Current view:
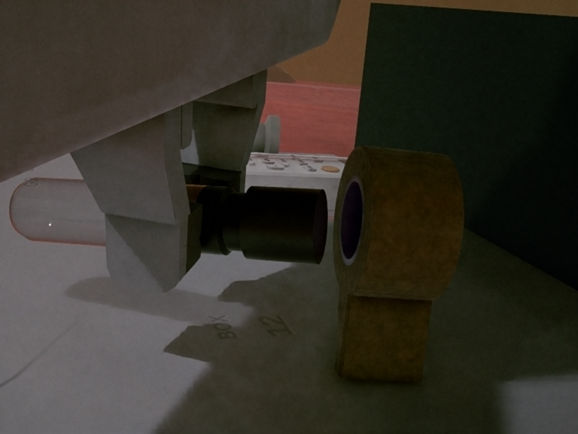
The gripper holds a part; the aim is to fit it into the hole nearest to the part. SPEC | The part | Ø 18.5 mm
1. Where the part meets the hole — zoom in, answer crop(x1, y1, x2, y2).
crop(190, 130, 400, 340)
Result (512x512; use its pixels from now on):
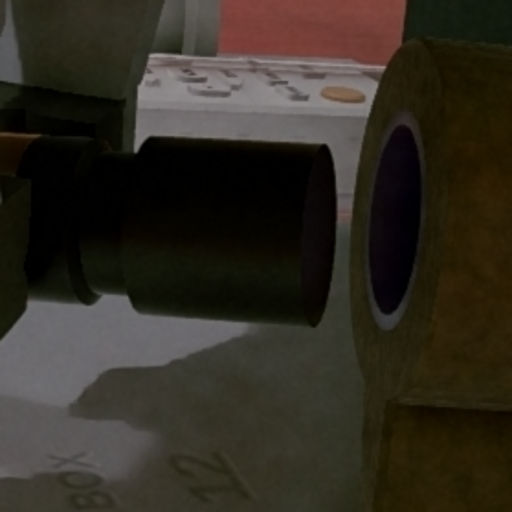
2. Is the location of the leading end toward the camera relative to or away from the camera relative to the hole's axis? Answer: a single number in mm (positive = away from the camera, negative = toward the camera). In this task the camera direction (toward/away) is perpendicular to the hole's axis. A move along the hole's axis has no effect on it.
0
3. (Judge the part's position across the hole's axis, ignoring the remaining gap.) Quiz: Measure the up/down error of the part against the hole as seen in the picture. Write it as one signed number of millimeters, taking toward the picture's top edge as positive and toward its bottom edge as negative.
-2 mm
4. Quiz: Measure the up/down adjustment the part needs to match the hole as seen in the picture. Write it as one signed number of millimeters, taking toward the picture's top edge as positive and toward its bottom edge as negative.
+2 mm
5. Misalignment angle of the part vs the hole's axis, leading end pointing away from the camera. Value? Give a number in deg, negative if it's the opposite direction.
-23
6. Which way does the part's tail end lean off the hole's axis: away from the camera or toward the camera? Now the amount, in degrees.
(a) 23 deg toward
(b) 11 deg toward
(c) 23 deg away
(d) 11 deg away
c
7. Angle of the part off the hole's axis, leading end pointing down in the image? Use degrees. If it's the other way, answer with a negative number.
-1
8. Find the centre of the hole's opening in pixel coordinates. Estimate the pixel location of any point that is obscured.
(393, 219)
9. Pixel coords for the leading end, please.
(320, 235)
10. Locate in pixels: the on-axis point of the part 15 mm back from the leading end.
(177, 226)
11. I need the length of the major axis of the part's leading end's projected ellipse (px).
184 px
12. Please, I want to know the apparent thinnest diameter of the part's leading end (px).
34 px
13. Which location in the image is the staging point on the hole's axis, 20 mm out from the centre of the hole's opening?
(199, 202)
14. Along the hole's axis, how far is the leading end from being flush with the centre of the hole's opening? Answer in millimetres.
8 mm
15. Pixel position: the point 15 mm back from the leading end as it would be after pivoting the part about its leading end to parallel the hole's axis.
(172, 223)
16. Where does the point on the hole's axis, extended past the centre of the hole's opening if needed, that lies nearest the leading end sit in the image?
(321, 213)
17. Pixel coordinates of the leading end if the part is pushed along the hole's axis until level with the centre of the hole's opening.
(392, 241)
